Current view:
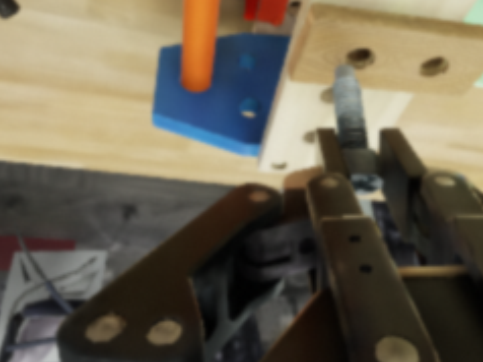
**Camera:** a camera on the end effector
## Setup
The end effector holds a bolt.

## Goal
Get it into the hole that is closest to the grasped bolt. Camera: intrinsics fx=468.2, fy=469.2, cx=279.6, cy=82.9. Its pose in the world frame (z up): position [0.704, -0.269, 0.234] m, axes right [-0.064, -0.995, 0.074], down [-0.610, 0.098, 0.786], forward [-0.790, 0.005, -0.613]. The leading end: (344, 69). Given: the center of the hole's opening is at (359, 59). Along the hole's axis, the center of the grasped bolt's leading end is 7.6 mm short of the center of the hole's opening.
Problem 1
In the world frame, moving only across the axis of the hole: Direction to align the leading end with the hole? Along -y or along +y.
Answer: -y
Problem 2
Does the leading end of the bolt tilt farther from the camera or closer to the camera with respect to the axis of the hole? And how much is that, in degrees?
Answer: Farther, 1°
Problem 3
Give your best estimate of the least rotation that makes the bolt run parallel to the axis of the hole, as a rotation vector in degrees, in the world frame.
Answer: [3, 0, 0]
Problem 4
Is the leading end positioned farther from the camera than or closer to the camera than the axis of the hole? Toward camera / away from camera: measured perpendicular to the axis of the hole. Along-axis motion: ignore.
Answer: Closer
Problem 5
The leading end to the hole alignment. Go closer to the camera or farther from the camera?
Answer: Farther
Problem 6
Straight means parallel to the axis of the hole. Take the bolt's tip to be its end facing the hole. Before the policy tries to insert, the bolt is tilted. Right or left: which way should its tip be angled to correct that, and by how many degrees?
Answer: Left, 3 degrees
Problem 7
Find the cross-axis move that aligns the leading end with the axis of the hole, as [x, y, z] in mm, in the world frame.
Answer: [-3.2, -8.1, 0.0]
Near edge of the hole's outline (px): (357, 49)
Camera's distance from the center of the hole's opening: 20.6 cm
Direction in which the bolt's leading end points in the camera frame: [-0.01, -0.79, 0.62]
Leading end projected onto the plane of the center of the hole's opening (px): (341, 56)
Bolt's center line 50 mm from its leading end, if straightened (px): (366, 179)
